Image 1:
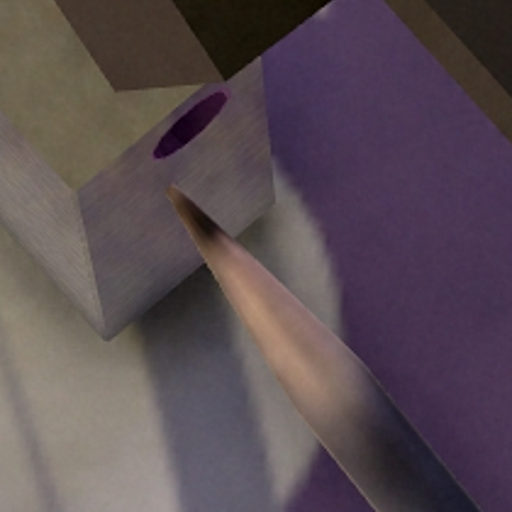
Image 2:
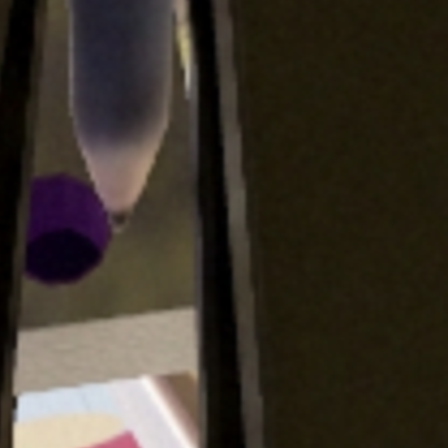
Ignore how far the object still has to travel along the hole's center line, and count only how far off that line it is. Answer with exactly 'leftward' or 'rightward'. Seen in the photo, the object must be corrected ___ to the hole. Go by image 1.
rightward
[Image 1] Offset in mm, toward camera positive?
1.8 mm
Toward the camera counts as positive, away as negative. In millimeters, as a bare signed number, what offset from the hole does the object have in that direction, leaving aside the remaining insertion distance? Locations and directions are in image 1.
1.8
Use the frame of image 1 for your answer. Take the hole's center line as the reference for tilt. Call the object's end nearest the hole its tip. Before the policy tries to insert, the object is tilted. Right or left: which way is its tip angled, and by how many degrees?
Right, 3 degrees
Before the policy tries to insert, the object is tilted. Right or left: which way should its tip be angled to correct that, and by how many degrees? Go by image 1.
Left, 3 degrees
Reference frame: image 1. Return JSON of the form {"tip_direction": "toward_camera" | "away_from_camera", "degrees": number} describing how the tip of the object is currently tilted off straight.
{"tip_direction": "toward_camera", "degrees": 11}
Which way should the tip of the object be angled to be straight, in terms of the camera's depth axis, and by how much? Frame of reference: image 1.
Away from the camera, 11°
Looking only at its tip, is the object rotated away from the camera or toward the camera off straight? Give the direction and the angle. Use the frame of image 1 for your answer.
Toward the camera, 11°
